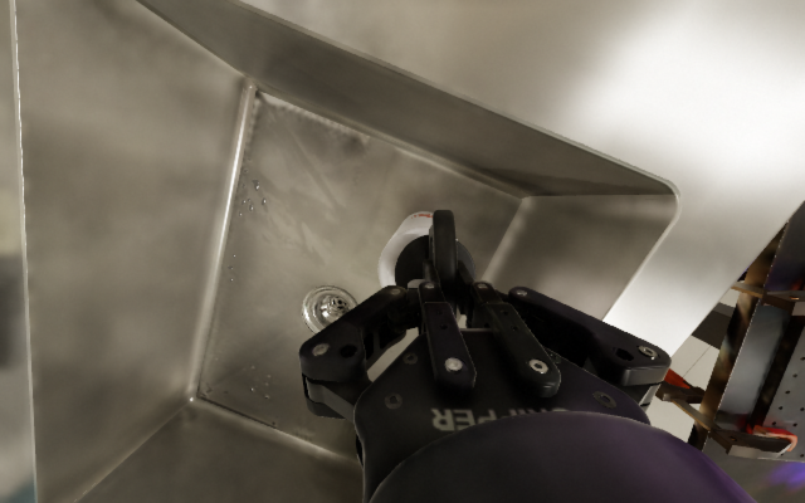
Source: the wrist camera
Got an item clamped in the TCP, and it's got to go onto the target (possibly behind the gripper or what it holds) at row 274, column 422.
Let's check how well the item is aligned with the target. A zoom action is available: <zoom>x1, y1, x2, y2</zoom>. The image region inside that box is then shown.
<zoom>310, 160, 520, 370</zoom>
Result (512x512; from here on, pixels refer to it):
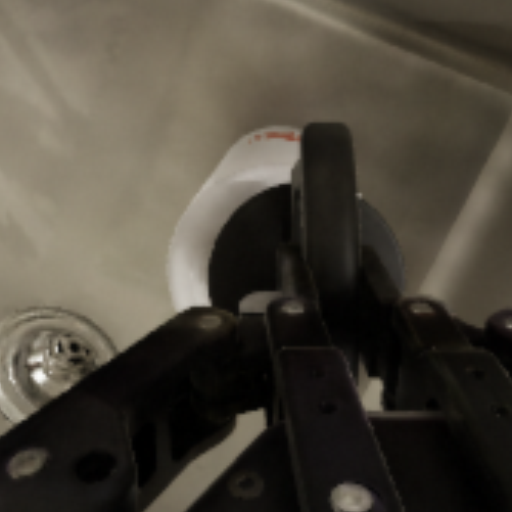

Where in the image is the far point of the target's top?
(280, 376)

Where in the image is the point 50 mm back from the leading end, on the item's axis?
(322, 283)

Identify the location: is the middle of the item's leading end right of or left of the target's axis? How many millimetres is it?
right, 8.4 mm

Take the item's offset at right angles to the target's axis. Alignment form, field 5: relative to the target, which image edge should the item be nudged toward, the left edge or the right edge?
Left edge

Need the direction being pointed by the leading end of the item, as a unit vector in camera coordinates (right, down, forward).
[-0.02, 0.05, 1.00]

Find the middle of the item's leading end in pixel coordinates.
(298, 276)

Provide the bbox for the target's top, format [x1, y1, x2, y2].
[170, 172, 384, 373]

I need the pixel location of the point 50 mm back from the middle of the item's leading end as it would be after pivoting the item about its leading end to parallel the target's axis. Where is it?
(303, 332)

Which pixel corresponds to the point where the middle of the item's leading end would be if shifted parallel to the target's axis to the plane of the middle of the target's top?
(297, 266)

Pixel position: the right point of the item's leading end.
(389, 273)

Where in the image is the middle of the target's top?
(276, 278)

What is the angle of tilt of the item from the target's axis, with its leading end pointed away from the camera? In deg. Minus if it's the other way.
17

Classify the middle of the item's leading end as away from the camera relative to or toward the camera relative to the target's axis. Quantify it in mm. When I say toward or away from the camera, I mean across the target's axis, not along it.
toward, 4.8 mm

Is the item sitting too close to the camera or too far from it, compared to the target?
Too close

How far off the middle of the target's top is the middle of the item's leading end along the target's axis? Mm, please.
Unclear from this far: about 1 to 25 mm. A closer look would help.
